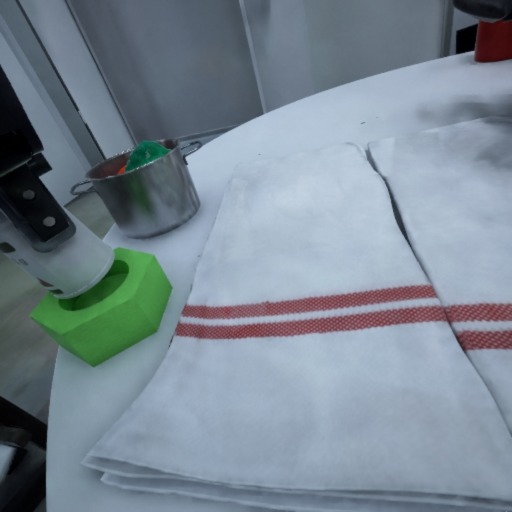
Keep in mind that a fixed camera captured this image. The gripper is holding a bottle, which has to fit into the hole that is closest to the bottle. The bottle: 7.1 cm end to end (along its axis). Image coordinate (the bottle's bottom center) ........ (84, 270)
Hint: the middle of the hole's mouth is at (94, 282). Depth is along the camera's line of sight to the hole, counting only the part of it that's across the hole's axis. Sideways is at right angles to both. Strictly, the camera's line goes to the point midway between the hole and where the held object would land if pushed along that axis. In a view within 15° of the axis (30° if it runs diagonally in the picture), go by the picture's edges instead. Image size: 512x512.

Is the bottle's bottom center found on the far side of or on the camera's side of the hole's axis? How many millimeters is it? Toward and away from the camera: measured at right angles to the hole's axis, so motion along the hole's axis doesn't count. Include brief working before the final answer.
Bottom at (84, 270), hole at (94, 282)
Gap along the axis ≈ 6.5 mm
Pushed straight in, it lands at (90, 278)
Its miss has a component of 6.4 px away from the camera
Scale that way ≈ 0.7 px/mm
Offset = 6.4 / 0.7 = 9.1 mm
Answer: far side, 9.1 mm
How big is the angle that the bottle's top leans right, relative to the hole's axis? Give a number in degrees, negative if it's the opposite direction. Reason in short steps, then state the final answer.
Bottom at (84, 270)
20 mm back along its center line: (61, 249)
If it were straight, that would be at (65, 246)
The difference has a component of 5.2 px left
At about 1.87 px/mm, that's 5.2 / 1.87 = 2.8 mm
Its top leans asin(2.8 / 20) = 8° that way, so its bottom points right
Answer: -8
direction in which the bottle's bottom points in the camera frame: [0.31, 0.68, 0.67]
